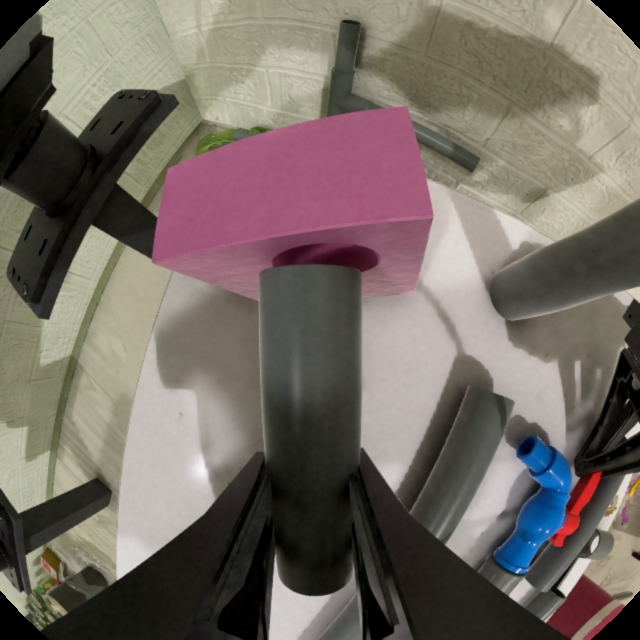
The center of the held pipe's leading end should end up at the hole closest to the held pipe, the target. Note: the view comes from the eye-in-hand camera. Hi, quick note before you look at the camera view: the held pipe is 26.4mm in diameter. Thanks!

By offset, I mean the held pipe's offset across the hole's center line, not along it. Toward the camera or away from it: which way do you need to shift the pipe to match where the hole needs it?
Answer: Away
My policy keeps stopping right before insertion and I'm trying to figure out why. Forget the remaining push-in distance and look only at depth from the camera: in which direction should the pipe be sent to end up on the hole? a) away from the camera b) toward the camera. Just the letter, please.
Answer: a
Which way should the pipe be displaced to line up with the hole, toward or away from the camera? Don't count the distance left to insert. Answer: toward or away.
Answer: away
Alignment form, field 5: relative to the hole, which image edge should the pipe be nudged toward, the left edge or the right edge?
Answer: Right edge
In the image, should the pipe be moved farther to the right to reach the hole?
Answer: Yes
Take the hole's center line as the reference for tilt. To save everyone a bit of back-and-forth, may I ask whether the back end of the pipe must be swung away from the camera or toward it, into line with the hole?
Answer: Toward
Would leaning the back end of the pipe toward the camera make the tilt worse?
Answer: No
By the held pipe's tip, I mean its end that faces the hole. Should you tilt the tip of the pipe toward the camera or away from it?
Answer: away
